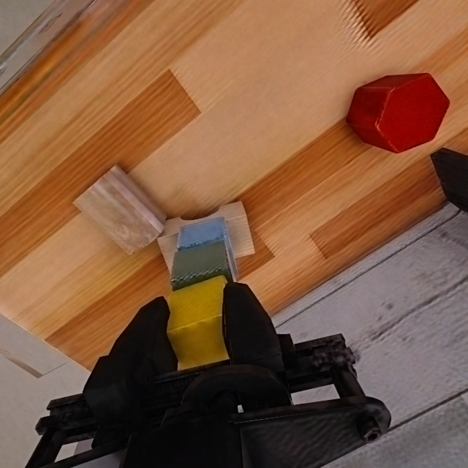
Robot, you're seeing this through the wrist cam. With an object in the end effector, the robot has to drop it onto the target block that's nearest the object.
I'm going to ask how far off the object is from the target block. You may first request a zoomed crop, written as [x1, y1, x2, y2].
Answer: [120, 230, 260, 370]
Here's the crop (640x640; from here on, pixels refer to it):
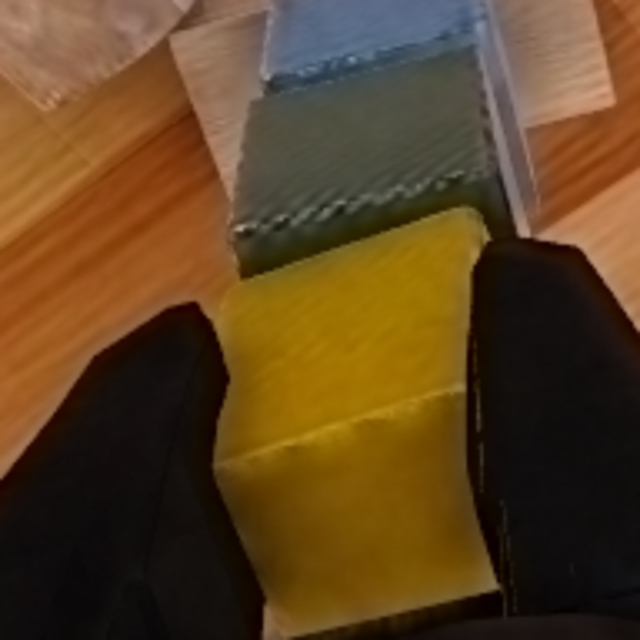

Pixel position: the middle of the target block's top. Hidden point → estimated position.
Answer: (397, 310)

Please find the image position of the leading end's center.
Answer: (398, 345)

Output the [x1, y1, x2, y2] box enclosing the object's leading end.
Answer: [222, 197, 563, 481]

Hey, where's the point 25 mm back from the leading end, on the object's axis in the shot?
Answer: (396, 515)

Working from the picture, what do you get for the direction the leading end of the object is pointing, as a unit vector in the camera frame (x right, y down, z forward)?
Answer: [-0.07, -0.42, 0.91]

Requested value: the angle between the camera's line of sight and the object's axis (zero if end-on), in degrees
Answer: 38 degrees

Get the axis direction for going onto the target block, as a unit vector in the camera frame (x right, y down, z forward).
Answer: [-0.10, -0.43, 0.90]

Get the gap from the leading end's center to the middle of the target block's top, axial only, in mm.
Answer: 1.2 mm

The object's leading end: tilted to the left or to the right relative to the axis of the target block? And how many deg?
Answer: right, 1 degree

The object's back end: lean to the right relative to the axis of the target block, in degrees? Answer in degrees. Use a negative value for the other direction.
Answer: -1

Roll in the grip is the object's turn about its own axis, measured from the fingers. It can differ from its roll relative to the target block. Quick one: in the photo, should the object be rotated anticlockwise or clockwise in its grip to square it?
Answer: It should be rotated clockwise in its grip.

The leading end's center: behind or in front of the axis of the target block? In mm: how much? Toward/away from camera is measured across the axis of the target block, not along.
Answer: behind, 3.7 mm

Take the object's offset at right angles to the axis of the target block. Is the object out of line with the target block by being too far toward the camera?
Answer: No

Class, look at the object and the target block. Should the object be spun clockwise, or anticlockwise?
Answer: clockwise

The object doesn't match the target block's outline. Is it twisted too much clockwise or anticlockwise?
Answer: anticlockwise

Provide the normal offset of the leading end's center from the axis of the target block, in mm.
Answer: 3.7 mm
